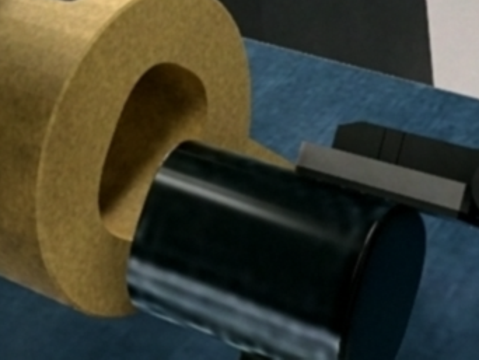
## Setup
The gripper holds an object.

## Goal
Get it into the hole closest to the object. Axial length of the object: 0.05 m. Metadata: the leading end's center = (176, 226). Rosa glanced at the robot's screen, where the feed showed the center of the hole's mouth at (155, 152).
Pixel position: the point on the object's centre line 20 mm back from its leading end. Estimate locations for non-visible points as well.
(256, 254)
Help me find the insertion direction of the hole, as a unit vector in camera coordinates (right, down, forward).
[-0.76, -0.17, 0.63]
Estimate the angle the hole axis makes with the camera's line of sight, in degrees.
55
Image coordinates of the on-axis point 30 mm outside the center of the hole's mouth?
(268, 190)
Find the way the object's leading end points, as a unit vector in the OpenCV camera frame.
[-0.79, -0.17, 0.59]
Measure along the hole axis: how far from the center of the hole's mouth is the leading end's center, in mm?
11 mm
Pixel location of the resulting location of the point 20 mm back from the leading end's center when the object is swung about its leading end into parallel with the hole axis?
(254, 255)
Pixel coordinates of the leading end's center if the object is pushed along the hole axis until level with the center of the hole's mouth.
(138, 212)
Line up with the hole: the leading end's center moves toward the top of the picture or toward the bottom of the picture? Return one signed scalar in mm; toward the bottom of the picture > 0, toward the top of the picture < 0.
-13
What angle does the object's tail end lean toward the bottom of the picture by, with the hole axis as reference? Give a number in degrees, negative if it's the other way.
-1
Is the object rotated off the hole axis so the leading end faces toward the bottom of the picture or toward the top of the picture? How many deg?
1° down
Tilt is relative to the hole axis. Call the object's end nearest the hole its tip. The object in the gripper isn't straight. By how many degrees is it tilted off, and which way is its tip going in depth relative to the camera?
2°, tip toward the camera
